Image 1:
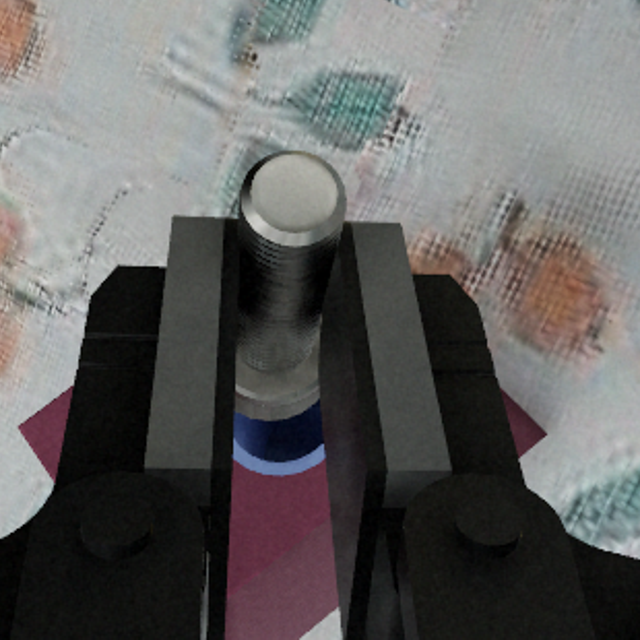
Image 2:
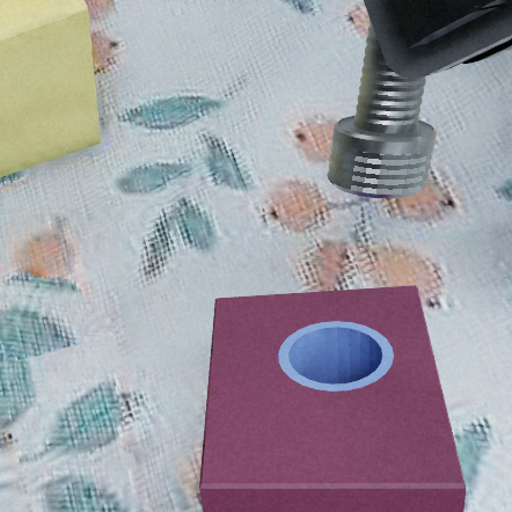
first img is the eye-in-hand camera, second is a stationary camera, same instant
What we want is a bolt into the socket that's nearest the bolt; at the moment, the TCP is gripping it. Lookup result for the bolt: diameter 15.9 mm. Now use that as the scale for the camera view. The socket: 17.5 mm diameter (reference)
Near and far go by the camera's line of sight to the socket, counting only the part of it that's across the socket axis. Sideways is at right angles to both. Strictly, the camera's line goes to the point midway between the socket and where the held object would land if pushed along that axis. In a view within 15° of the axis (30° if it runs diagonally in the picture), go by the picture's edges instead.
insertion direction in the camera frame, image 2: [0.21, 0.79, 0.58]
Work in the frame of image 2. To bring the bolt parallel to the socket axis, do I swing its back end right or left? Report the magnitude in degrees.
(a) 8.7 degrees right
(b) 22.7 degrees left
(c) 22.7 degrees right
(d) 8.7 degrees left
d
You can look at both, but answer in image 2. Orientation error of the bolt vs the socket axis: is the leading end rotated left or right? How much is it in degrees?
8.7 degrees left
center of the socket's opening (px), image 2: x=334, y=354
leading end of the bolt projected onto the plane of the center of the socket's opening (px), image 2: x=374, y=350
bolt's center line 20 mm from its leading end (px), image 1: x=277, y=305
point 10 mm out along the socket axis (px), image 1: x=269, y=385
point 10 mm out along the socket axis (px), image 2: x=333, y=313
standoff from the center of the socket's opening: 36.1 mm
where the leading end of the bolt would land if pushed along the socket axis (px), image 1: x=315, y=438
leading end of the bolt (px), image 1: x=269, y=360
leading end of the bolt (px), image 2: x=375, y=184
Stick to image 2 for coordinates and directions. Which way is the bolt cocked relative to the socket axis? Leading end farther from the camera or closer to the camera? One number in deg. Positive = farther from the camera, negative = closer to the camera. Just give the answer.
-10.6
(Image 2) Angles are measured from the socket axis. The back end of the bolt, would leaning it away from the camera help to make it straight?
No
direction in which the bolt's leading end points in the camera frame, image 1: [-0.12, 0.40, 0.91]
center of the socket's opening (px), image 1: x=282, y=405
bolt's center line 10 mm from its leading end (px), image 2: x=385, y=125
